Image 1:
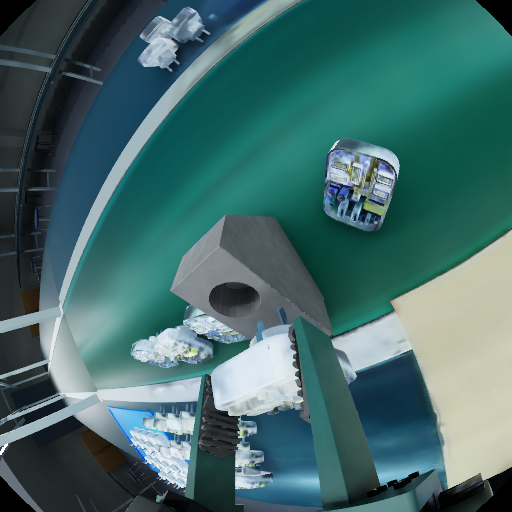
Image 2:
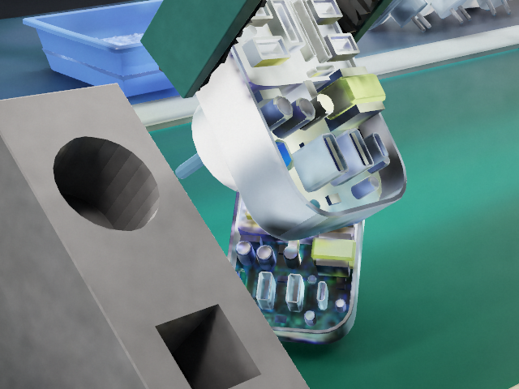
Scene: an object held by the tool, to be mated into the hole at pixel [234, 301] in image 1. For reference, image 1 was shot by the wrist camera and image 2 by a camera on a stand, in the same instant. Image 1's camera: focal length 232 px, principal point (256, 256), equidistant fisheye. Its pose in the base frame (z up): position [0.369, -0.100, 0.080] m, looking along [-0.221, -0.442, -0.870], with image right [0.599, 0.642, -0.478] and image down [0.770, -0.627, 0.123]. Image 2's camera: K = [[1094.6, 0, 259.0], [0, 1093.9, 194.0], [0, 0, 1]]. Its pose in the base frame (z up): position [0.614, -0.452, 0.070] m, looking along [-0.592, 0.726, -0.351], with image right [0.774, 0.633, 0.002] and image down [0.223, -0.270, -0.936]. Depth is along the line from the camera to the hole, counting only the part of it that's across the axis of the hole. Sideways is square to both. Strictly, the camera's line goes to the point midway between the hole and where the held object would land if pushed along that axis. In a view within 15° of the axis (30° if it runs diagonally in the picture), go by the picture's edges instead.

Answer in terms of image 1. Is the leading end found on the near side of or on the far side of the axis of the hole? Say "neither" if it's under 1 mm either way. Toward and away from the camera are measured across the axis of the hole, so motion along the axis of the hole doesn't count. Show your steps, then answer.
Image 1: leading end at (269, 315), hole at (234, 301)
Image 2: leading end at (197, 171), hole at (107, 182)
Let g be the gap along the axis, d the offset away from image 1's camera, and s the offset to the right in image 1
s ≈ 25.0 mm
In image 1 it looks 8.1 mm out along the axis: 0.73 g + 0.68 d - 0.07 s = 8.1
In image 2 it looks 20.9 mm out along the axis: 0.71 g - 0.69 d + 0.15 s = 20.9
Solving: g = 18.7 mm, d = -5.6 mm
Final answer: near side

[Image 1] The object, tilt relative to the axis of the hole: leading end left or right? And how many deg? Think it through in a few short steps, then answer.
Leading end at (269, 315)
50 mm back along its center line: (290, 382)
If it were straight, that would be at (274, 382)
The difference has a component of 17.3 px right
At about 1.75 px/mm, that's 17.3 / 1.75 = 9.9 mm
Its back end leans asin(9.9 / 50) = 11° that way, so its leading end points left
Final answer: left, 11°

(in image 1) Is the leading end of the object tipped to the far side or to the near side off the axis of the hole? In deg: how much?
near side, 6°

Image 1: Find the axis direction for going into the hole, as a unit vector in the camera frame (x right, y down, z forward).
[-0.02, -0.59, 0.81]

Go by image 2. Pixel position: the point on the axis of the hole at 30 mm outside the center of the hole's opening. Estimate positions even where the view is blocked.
(144, 129)

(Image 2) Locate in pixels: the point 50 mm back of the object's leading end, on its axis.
(293, 103)

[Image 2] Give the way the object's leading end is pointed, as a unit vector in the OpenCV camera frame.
[-0.64, 0.41, 0.64]

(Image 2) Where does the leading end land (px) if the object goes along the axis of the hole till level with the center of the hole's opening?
(174, 201)

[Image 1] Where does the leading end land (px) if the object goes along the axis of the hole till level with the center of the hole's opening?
(268, 296)
